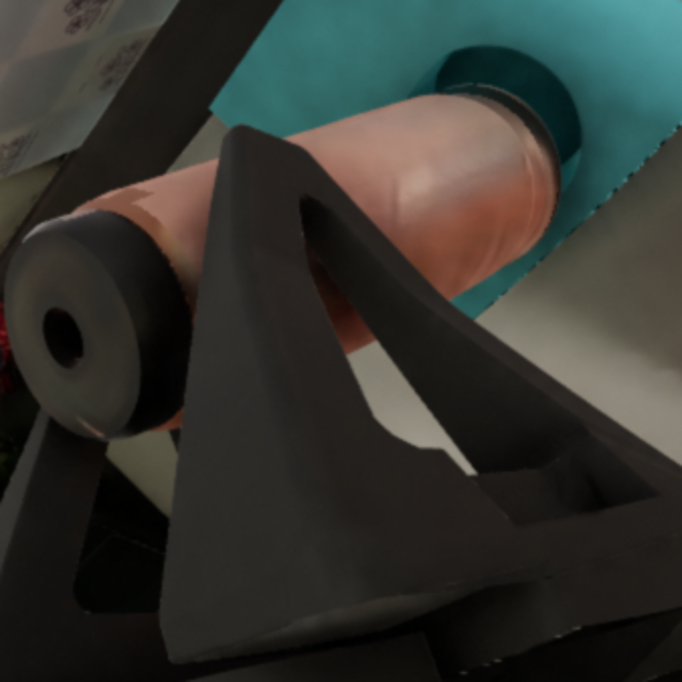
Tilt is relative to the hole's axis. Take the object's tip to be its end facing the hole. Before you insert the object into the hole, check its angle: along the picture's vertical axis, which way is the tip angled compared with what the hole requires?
Down
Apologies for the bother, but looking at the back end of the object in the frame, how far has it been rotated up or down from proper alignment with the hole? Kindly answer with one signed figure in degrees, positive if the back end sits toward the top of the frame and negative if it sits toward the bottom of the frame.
+10°
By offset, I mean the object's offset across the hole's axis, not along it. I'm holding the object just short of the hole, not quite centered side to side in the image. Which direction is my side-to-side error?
Leftward.
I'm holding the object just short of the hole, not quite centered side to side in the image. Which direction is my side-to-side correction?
Rightward.
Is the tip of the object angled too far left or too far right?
Too far right
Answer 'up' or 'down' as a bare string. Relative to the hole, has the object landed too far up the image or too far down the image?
down
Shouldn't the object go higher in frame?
Yes
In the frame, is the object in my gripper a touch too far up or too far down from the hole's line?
down
